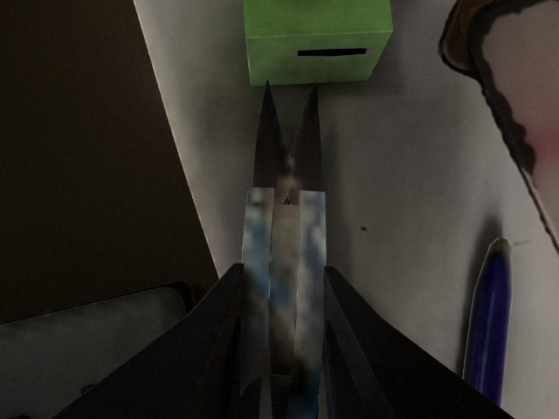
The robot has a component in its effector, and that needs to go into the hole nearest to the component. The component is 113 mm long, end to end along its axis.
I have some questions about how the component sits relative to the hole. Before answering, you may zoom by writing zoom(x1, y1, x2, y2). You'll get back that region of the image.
zoom(110, 20, 420, 330)
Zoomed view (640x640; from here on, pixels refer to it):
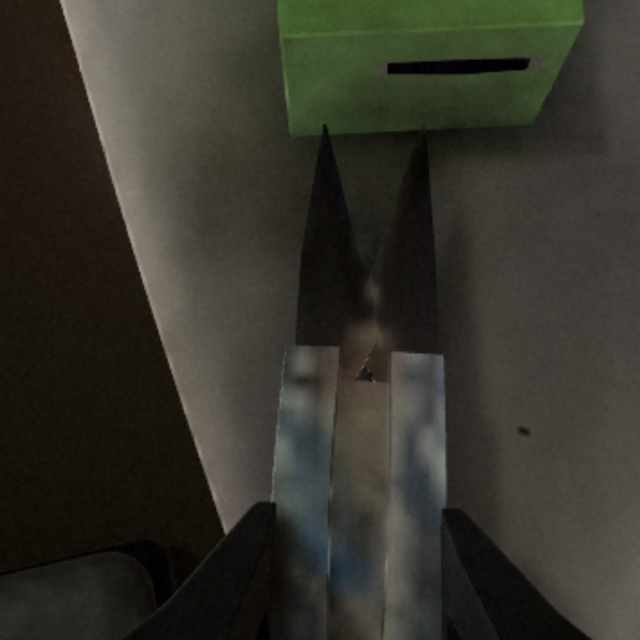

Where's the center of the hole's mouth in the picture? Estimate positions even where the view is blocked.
[458, 67]

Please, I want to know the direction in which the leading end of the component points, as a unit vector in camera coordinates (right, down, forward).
[0.04, -0.96, 0.28]

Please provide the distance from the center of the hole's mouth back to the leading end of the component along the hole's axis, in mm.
8.9

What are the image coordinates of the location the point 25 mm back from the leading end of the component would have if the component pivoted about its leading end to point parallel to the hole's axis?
[385, 268]

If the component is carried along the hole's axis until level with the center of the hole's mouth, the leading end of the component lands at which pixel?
[370, 73]

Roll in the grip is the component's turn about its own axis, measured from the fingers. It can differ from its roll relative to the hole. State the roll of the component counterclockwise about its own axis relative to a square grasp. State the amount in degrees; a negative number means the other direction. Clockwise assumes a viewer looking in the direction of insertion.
0

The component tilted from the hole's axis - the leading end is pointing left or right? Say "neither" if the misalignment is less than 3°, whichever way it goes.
Right

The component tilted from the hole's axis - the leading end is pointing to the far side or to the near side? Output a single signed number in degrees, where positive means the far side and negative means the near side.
8
